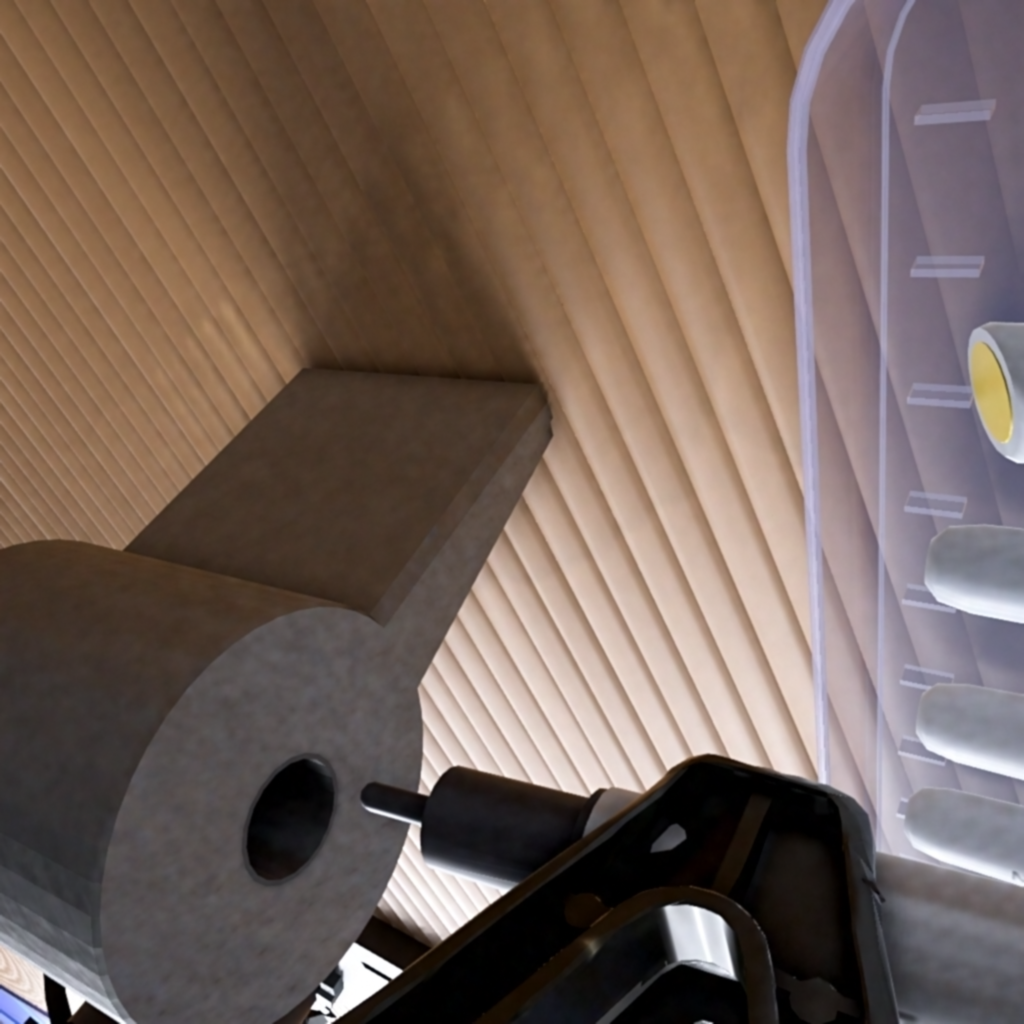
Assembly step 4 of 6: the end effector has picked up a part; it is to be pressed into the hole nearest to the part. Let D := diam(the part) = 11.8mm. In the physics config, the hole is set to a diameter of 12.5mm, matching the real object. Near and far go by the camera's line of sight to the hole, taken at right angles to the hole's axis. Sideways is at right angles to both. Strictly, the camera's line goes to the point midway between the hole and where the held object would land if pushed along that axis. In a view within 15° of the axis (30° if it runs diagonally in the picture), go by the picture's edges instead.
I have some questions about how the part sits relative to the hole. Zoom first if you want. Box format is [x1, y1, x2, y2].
[90, 470, 600, 980]
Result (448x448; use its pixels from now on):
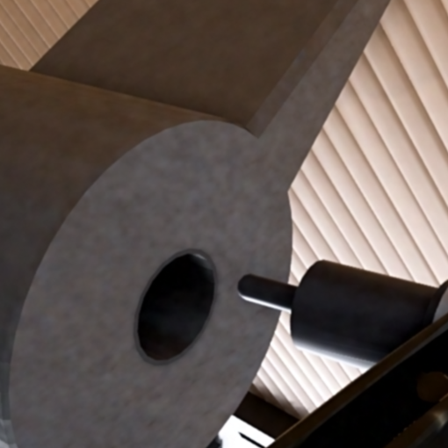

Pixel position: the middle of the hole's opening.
[178, 306]

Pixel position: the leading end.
[239, 283]

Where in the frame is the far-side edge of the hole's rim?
[208, 317]

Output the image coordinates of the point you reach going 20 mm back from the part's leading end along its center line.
[406, 329]

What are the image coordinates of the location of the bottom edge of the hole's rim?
[155, 360]

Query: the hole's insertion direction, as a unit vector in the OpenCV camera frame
[-0.85, -0.13, 0.52]

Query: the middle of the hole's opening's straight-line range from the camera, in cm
10.4 cm

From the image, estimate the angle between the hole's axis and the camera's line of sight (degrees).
52°

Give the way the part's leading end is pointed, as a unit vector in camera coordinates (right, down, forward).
[-0.89, -0.09, 0.46]

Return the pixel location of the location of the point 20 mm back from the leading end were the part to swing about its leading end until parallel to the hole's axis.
[399, 343]

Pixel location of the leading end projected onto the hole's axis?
[244, 333]

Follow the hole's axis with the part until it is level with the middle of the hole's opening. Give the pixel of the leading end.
[172, 258]

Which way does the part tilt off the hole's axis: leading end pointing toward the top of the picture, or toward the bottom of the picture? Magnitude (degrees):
Down, 4°

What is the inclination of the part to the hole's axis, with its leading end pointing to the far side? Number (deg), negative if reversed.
-2

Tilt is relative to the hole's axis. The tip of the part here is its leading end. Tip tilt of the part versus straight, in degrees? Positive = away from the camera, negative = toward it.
-2°

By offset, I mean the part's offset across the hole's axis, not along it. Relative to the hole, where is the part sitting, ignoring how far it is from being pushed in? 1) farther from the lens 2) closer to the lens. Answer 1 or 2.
2

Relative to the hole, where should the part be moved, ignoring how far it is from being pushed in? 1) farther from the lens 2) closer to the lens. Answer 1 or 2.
1
